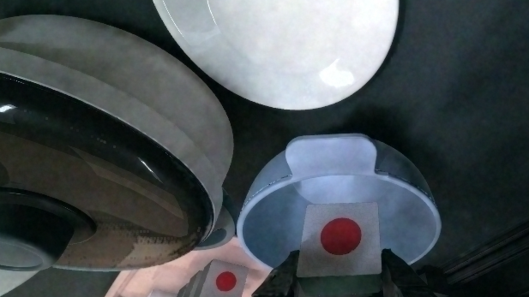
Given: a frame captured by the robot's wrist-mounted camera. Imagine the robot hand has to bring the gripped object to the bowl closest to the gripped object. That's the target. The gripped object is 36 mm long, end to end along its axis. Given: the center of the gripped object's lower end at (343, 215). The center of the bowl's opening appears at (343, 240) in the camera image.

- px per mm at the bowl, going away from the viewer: 0.9
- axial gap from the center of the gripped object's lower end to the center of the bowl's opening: 1.5 mm
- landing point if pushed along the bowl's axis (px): (343, 212)
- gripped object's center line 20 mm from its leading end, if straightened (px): (344, 250)

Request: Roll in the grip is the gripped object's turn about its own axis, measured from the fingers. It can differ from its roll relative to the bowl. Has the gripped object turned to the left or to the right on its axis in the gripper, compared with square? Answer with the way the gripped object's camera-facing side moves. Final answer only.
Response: left

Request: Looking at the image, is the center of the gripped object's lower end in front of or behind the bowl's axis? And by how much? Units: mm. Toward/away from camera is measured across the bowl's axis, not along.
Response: in front, 28.5 mm

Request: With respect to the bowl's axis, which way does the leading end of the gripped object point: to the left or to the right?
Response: right

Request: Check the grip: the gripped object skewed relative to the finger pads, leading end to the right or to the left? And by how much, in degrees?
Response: right, 1°
